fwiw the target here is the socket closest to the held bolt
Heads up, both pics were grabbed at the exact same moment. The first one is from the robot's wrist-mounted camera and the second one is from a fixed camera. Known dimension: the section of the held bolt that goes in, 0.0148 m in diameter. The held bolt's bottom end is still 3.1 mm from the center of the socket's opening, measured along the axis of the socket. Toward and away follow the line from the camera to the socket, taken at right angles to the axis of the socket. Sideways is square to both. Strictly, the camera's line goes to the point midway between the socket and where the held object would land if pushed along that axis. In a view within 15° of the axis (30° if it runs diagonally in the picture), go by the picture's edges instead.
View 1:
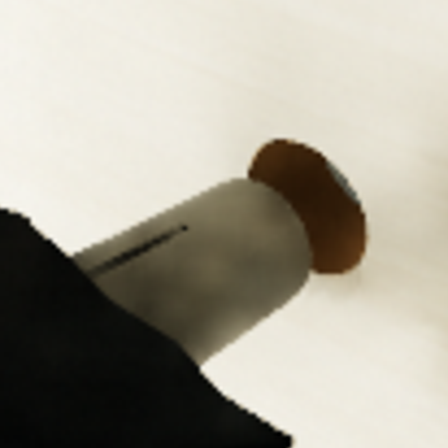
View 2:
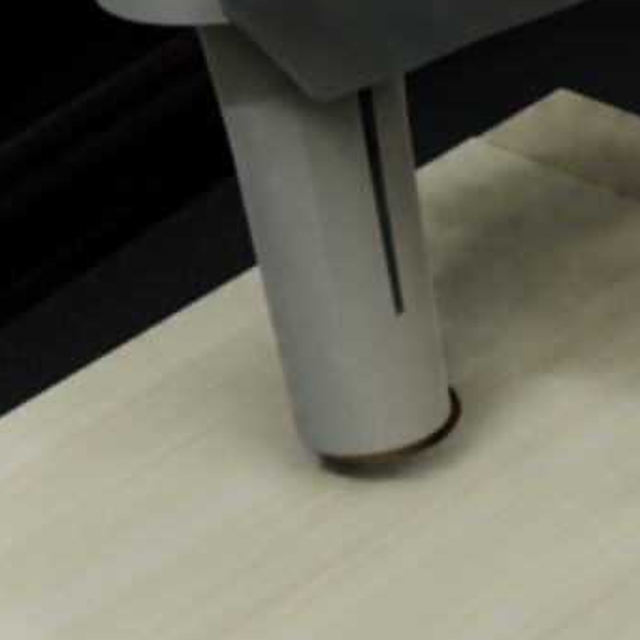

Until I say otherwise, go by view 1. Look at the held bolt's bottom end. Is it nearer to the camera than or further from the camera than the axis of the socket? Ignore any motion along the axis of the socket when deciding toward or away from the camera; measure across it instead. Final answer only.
further
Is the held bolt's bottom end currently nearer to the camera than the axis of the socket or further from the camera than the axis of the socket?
further
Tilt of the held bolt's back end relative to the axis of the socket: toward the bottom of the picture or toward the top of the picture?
up
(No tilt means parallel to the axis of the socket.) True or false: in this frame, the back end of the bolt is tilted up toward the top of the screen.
True
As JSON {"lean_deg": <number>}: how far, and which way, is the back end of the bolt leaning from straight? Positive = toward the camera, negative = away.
{"lean_deg": 10}
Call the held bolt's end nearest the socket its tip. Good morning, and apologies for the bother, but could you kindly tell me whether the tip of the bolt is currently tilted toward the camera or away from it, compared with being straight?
Away
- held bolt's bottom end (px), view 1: [255, 241]
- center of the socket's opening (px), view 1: [306, 208]
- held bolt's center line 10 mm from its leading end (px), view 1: [194, 278]
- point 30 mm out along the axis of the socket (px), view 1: [86, 359]
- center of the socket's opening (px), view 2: [378, 415]
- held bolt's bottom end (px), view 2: [374, 424]
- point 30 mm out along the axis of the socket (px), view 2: [338, 137]
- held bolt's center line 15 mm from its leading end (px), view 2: [346, 274]
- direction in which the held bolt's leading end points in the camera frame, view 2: [0.19, 0.89, 0.41]
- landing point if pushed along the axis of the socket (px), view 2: [378, 451]
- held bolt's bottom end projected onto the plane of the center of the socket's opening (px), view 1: [275, 227]
